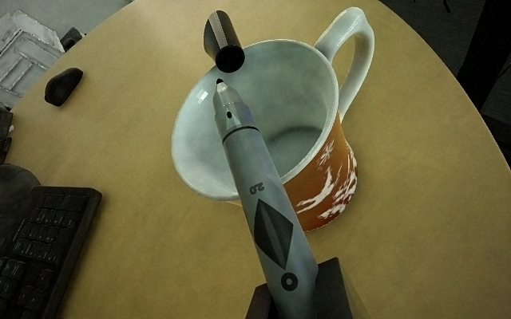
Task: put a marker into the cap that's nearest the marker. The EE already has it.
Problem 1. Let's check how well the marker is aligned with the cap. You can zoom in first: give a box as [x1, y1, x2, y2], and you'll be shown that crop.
[130, 0, 280, 150]
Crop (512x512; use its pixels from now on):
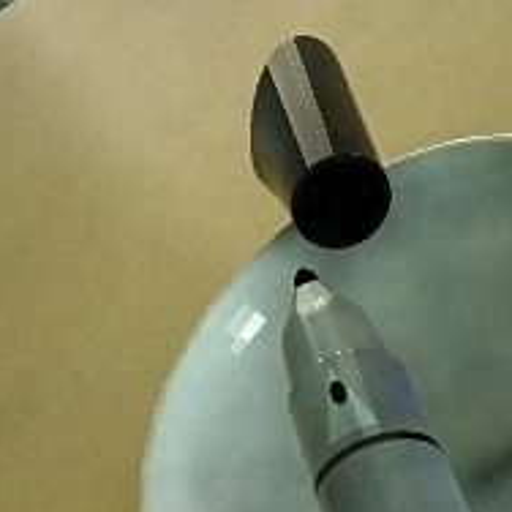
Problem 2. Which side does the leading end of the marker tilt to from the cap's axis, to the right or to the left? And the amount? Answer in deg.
left, 1°
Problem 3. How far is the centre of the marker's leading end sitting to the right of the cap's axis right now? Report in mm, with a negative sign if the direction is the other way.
-9
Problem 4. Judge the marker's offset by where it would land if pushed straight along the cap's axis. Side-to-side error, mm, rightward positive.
-9 mm
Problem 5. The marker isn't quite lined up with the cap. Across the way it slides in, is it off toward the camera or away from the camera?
toward
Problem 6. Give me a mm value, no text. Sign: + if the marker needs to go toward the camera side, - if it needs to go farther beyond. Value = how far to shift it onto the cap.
-8
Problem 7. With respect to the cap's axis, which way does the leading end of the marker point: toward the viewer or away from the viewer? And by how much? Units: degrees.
toward, 4°
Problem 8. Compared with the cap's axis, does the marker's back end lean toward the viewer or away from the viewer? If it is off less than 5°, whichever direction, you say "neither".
neither
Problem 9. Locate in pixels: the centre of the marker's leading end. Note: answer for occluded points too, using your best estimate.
(300, 265)
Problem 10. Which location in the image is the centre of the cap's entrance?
(342, 203)
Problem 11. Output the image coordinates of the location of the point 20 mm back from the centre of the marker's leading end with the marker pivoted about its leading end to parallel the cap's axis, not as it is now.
(335, 365)
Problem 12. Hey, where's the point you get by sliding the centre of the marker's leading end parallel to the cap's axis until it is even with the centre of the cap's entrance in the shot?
(270, 181)
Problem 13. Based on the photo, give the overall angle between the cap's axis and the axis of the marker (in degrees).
4°
